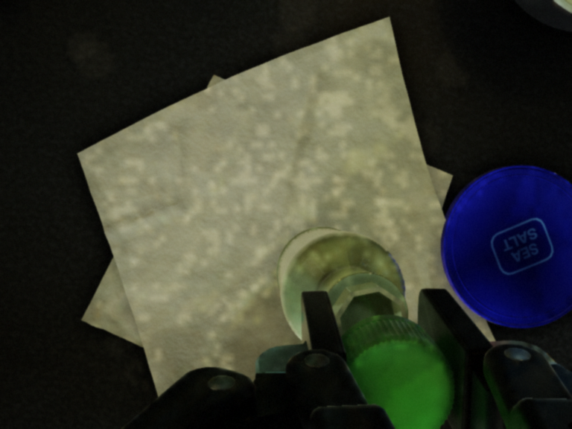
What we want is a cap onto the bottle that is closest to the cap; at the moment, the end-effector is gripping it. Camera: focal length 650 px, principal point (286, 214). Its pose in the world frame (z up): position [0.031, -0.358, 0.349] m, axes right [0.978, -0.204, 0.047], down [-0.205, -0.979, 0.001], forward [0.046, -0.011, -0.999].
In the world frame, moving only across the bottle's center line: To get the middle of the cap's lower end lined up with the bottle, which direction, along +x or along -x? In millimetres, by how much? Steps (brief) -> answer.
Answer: Move right ≈ 1.4 mm, along [0.98, -0.20, 0.00]
Move toward the bottom of the picture ≈ -6.1 mm, along [-0.20, -0.98, 0.00]
x: 1.4 × 0.98 + -6.1 × -0.2 = 2.6 mm
Final answer: 2.6 mm +x
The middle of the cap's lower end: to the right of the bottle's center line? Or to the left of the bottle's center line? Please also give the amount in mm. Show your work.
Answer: Leading end at (384, 366), bottle at (372, 324)
Gap along the axis ≈ 23.8 mm
Pushed straight on, it lands at (367, 346)
Its miss has a component of 5.1 px left
Scale that way ≈ 3.59 px/mm
Offset = 5.1 / 3.59 = 1.4 mm
Final answer: 1.4 mm left
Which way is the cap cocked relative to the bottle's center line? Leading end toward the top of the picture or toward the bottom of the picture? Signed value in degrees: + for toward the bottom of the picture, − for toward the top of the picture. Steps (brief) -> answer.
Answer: Leading end at (384, 366)
10 mm back along its center line: (392, 383)
If it were straight, that would be at (393, 377)
The difference has a component of 6.8 px toward the bottom of the picture
At about 4.45 px/mm, that's 6.8 / 4.45 = 1.5 mm
Its rear end leans asin(1.5 / 10) = 9° that way, so its leading end points toward the top of the picture
Final answer: -9
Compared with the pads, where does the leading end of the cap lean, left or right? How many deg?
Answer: 1° right
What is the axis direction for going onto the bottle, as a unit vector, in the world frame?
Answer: [0.00, 0.00, -1.00]
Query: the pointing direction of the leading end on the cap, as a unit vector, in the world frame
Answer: [0.04, 0.15, -0.99]
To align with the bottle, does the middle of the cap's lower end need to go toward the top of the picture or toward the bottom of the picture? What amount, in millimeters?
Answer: 6.1 mm up
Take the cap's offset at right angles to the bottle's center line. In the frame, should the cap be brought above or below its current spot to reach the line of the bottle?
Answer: Above
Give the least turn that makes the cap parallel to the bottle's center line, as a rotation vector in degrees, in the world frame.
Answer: [-9, 2, 0]
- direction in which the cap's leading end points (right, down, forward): [-0.04, -0.15, 0.99]
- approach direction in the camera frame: [-0.05, 0.00, 1.00]
